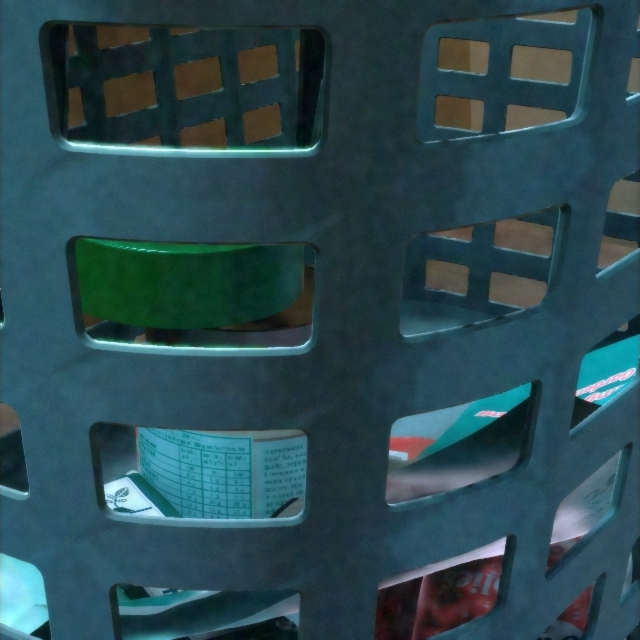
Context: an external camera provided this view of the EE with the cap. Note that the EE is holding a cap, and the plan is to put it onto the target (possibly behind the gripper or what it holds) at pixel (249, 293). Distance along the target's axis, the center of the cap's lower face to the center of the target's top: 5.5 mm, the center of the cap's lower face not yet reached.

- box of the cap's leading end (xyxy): [58, 244, 303, 329]
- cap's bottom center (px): x=182, y=283
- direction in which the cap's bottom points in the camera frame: [-0.04, 0.93, 0.37]
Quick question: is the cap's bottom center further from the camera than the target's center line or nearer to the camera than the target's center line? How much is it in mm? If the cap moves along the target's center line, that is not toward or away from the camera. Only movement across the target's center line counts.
5.8 mm nearer
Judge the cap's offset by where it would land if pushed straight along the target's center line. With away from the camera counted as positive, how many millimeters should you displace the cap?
5.8 mm
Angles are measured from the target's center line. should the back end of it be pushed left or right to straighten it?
left
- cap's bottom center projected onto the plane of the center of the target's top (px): x=182, y=302
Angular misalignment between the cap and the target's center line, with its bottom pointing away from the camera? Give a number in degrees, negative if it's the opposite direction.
1
